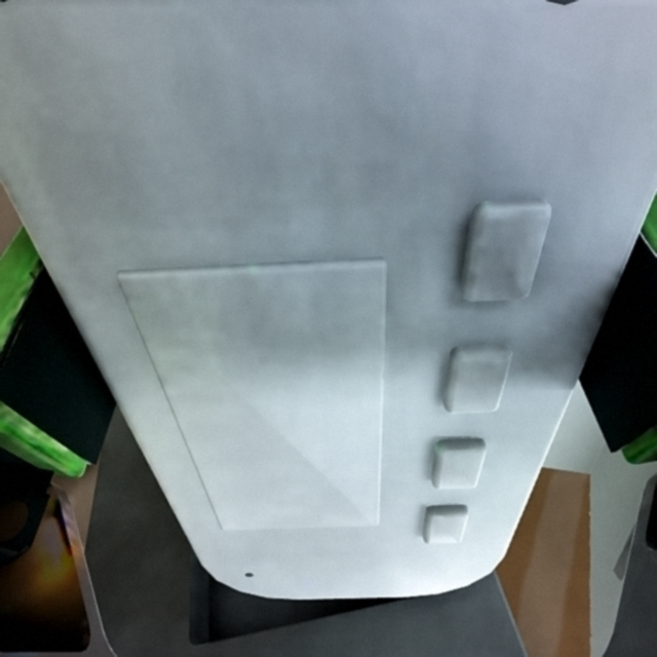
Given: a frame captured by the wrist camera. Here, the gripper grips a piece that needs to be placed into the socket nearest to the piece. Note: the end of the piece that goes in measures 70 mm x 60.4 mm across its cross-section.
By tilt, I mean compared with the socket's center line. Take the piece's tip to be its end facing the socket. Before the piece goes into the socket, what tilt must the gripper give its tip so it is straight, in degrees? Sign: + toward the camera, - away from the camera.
-13°
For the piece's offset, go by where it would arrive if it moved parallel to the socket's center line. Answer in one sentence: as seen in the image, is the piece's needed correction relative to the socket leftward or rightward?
Its needed correction is leftward.
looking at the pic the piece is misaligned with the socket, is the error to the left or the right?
to the right
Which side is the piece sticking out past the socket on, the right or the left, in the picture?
right
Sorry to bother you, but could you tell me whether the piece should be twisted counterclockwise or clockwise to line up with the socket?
Counterclockwise
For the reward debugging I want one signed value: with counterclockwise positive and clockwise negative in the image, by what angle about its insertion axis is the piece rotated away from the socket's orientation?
-10°
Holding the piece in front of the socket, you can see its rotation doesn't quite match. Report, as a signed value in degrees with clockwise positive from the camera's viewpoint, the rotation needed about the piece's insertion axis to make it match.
-10 degrees
